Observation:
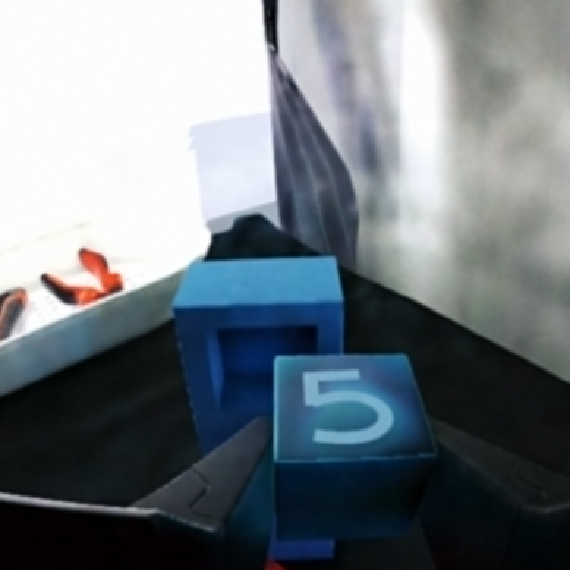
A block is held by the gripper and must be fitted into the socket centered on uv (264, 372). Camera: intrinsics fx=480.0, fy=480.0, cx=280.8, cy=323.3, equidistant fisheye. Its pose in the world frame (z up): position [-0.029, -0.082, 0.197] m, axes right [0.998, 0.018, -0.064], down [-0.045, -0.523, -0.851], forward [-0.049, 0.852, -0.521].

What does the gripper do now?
Tilt the block's rear end 4° towards the camera, pivoting on its leading end. Turn it 2° counterclockwise, as seen from its rear end. Move the block 20 mm left and 11 mm away from the camera. Then push it straight in.

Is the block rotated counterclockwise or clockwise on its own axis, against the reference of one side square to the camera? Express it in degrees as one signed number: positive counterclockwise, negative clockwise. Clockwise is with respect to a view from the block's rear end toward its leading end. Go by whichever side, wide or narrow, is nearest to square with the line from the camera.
-10

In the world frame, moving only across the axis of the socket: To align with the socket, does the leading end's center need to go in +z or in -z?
-z

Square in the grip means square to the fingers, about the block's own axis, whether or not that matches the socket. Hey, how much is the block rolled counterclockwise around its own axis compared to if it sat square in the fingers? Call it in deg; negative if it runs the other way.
-1

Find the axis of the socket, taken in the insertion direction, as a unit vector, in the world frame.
[0.00, 1.00, 0.00]

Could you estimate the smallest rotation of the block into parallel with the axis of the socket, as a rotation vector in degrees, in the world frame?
[-4, 0, -1]

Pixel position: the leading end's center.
(337, 401)

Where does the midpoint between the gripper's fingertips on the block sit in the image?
(331, 438)

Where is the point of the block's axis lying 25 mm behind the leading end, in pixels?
(348, 485)

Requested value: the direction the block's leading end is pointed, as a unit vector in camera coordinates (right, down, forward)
[-0.01, -0.58, 0.82]

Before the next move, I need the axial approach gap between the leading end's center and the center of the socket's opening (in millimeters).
27 mm

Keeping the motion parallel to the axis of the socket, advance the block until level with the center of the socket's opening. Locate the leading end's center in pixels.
(330, 340)

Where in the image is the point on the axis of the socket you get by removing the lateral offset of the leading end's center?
(259, 434)
